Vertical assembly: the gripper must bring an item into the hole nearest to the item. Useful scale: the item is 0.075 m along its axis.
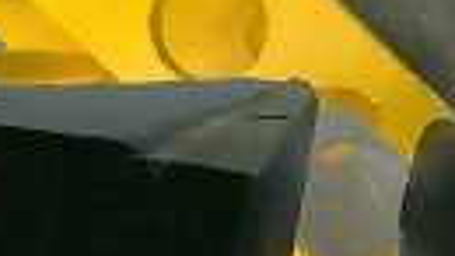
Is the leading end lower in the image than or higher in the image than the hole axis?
Higher
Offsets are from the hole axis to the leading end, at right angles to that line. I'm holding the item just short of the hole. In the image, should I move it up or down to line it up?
down
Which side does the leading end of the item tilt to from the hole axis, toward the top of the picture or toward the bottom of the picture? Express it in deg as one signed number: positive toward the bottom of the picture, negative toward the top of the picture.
1
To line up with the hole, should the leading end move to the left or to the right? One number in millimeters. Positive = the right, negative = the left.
0.2
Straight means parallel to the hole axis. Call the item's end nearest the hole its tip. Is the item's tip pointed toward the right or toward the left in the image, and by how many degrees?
Toward the left, 5°
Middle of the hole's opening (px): (334, 145)
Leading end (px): (332, 136)
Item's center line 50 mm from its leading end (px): (342, 170)
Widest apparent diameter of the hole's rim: 118 px
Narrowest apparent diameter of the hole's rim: 116 px
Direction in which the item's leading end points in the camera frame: [-0.04, -0.10, 0.99]
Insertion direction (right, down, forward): [0.06, -0.12, 0.99]
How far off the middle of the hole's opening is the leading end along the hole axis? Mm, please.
Hard to tell from nearly end-on: roughly 0 to 9 mm. A look from the side would settle it.
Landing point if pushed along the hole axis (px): (333, 135)
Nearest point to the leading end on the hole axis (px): (333, 147)
